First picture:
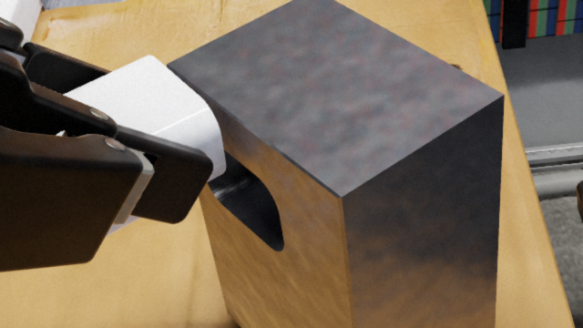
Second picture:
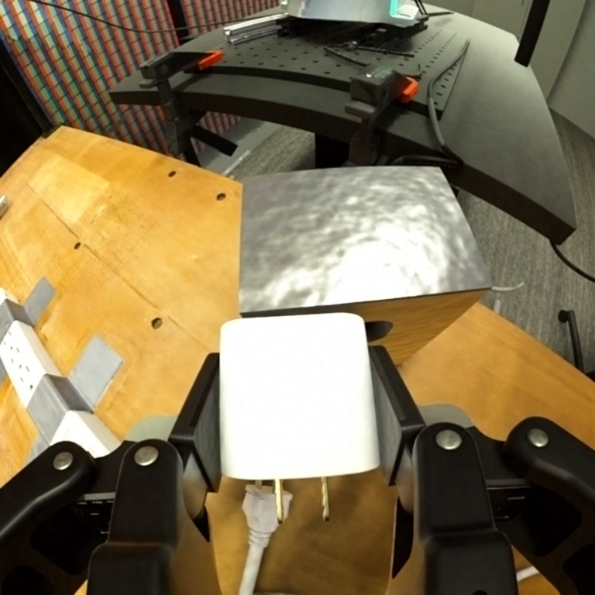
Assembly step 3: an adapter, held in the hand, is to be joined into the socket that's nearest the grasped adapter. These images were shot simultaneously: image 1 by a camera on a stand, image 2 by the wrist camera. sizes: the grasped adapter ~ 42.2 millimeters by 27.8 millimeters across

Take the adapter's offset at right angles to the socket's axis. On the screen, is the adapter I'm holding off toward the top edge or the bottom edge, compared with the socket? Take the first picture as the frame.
top
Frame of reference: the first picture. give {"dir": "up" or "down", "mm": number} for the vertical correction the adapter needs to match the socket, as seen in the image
{"dir": "down", "mm": 28.4}
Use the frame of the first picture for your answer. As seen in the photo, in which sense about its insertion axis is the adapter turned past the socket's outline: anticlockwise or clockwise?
clockwise
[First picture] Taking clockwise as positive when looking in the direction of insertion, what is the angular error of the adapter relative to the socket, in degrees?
2.7°
